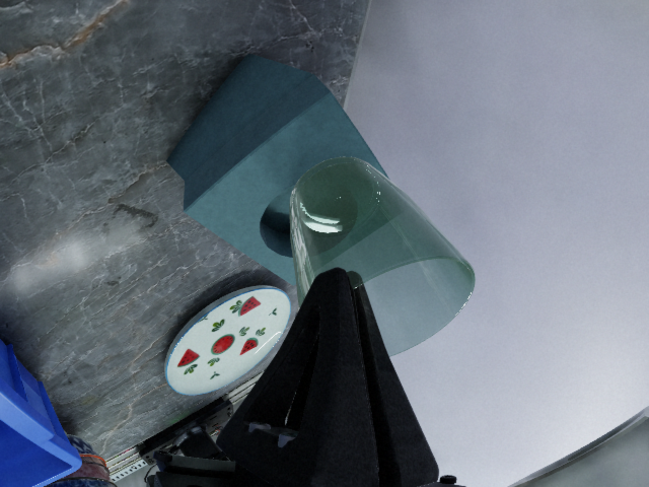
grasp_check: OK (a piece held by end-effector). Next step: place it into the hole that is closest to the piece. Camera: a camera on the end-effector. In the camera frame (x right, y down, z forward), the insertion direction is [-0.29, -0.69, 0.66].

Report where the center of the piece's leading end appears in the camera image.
[336, 196]
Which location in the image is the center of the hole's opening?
[310, 222]
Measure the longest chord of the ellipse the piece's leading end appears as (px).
95 px
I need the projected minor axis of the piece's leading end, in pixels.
71 px
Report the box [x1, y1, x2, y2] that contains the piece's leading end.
[289, 155, 380, 232]
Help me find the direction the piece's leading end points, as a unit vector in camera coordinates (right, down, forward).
[-0.27, -0.69, 0.67]
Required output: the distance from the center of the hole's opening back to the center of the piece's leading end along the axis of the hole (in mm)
10.8 mm
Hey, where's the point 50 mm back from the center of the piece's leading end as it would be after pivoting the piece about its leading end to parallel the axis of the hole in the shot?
[366, 253]
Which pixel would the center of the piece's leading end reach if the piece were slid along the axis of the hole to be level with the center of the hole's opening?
[330, 187]
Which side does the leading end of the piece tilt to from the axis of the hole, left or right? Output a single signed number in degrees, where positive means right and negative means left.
1
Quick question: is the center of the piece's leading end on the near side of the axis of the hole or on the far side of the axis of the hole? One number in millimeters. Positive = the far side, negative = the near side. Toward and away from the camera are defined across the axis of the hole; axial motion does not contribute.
-21.2
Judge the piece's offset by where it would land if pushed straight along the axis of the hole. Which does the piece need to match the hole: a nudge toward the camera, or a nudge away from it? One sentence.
It needs a nudge away from the camera.
